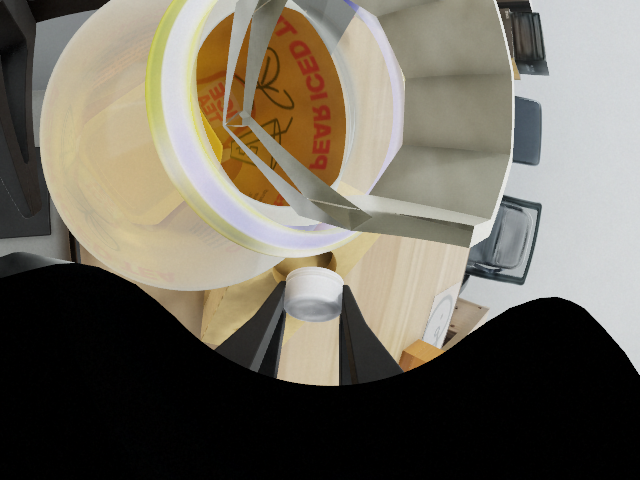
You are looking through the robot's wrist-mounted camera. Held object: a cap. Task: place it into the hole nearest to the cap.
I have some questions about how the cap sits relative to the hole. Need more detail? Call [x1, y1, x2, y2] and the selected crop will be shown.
[240, 190, 380, 330]
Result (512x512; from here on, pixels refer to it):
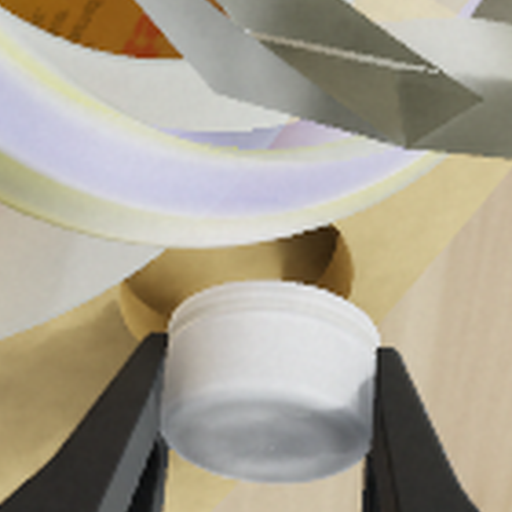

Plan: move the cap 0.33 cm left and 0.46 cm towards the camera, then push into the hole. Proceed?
No. Tilt the cap's back end 15° right and 9° towards the camera, pivoting on its leading end. Then make that move, and guide it straight in.

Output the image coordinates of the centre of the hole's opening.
[237, 290]

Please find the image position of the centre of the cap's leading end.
[273, 342]

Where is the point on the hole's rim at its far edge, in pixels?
[255, 366]

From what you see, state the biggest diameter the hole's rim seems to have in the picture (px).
237 px

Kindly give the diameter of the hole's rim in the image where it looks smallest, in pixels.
169 px

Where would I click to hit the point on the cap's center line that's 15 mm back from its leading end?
[265, 436]

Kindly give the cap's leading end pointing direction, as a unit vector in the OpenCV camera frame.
[0.06, -0.75, 0.66]

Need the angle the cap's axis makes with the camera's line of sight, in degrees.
58°

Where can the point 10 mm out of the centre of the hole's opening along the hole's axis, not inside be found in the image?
[248, 340]

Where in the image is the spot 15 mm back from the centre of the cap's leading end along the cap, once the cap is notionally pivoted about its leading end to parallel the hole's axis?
[293, 424]

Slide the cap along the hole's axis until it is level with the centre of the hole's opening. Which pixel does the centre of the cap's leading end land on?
[265, 307]

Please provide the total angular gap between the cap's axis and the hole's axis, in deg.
17°
